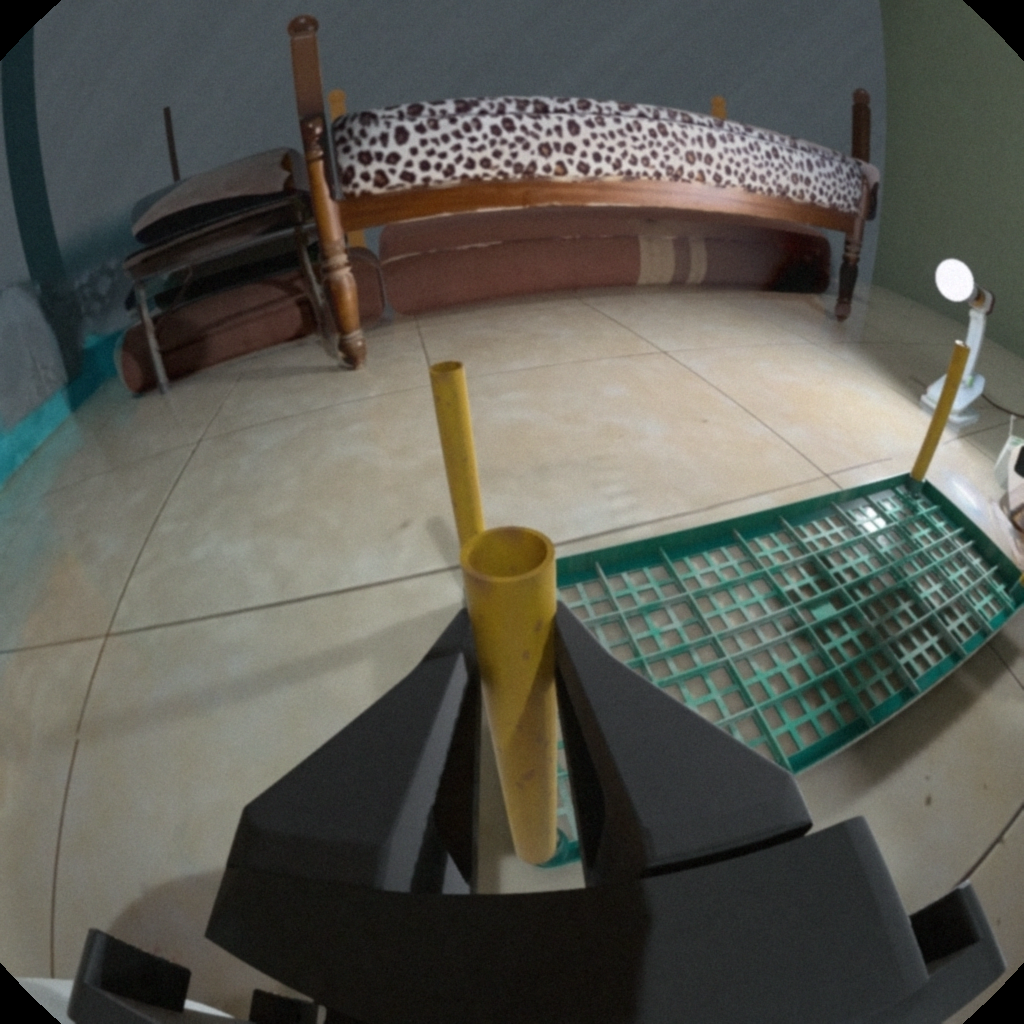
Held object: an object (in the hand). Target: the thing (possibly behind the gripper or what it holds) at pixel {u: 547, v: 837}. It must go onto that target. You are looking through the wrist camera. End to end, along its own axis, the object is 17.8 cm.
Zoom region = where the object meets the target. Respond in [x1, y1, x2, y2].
[490, 810, 590, 910]
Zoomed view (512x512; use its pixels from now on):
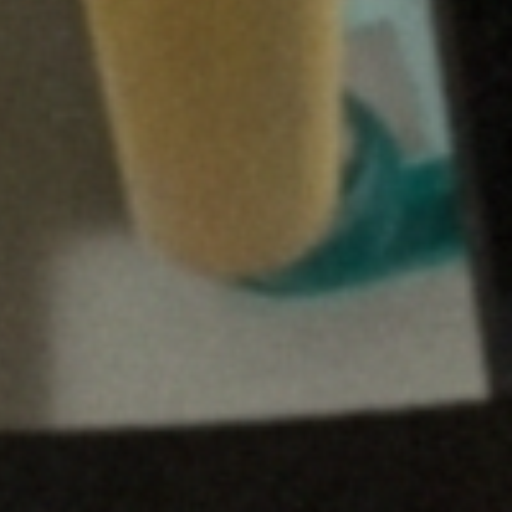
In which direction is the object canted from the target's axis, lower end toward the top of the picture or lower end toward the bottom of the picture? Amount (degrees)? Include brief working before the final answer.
Lower end at [233, 187]
30 mm back along its center line: [223, 83]
If it were straight, that would be at [225, 130]
The difference has a component of 47.9 px toward the top of the picture
At about 10.84 px/mm, that's 47.9 / 10.84 = 4.4 mm
Its tail end leans asin(4.4 / 30) = 8° that way, so its lower end points toward the bottom of the picture
So: Down, 8 degrees
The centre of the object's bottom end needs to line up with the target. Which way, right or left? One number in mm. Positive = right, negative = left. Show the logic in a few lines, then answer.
Lower end at [233, 187], target at [291, 141]
Gap along the axis ≈ 4.8 mm
Pushed straight on, it lands at [235, 195]
Its miss has a component of 58.3 px left
Scale that way ≈ 10.41 px/mm
Offset = 58.3 / 10.41 = 5.6 mm
So: +5.6
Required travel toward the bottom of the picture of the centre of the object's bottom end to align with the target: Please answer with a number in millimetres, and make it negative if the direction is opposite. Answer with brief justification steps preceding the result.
Lower end at [233, 187], target at [291, 141]
Gap along the axis ≈ 4.8 mm
Pushed straight on, it lands at [235, 195]
Its miss has a component of 52.2 px toward the bottom of the picture
Scale that way ≈ 9.42 px/mm
Offset = 52.2 / 9.42 = 5.5 mm
So: -5.5
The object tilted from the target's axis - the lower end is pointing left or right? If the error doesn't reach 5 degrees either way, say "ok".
ok
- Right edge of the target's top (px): [373, 137]
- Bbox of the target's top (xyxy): [211, 68, 372, 214]
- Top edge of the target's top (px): [289, 68]
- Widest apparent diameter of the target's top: 161 px
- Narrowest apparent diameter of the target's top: 144 px
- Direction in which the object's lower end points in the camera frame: [0.07, 0.86, 0.51]
